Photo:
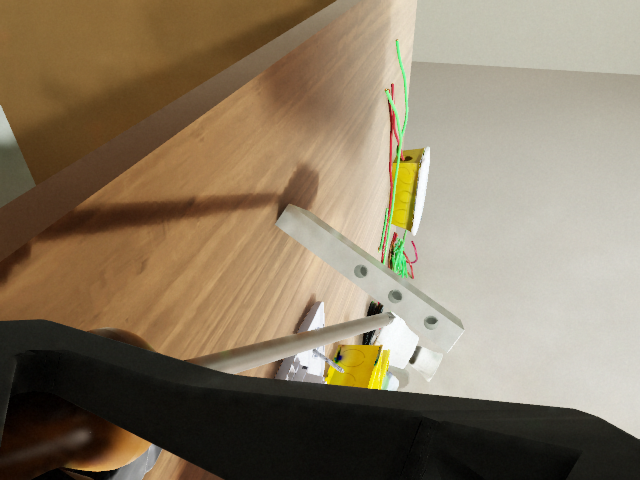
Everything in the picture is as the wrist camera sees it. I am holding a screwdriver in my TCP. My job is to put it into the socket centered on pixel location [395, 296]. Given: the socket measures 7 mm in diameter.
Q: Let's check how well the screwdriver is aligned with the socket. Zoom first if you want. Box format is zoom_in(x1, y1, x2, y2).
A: zoom_in(360, 260, 460, 360)
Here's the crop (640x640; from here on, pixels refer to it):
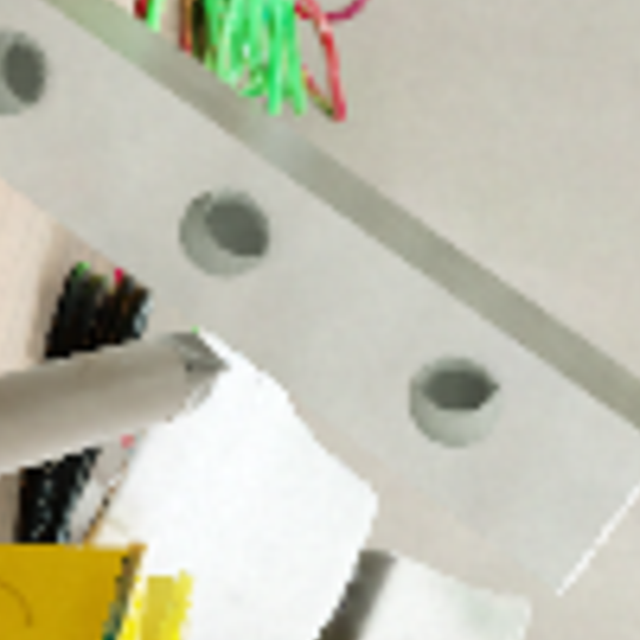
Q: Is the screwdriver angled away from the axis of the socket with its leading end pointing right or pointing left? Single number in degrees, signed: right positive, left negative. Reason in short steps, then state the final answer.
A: Leading end at (219, 363)
30 mm back along its center line: (69, 403)
If it were straight, that would be at (175, 418)
The difference has a component of 107.7 px left
At about 15.56 px/mm, that's 107.7 / 15.56 = 6.9 mm
Its tail end leans asin(6.9 / 30) = 13° that way, so its leading end points right
So: 13
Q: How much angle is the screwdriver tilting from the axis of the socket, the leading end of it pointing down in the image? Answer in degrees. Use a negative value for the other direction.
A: 1
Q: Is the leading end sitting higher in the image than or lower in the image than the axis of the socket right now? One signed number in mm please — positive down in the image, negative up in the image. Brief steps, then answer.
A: Leading end at (219, 363), socket at (224, 233)
Gap along the axis ≈ 10.2 mm
Pushed straight in, it lands at (231, 347)
Its miss has a component of 114.2 px down in the image
Scale that way ≈ 13.02 px/mm
Offset = 114.2 / 13.02 = 8.8 mm
So: 8.8
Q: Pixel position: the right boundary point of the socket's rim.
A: (270, 234)
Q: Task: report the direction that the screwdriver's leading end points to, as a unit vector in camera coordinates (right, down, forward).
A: [0.47, 0.06, 0.88]
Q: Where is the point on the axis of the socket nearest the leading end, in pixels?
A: (211, 243)
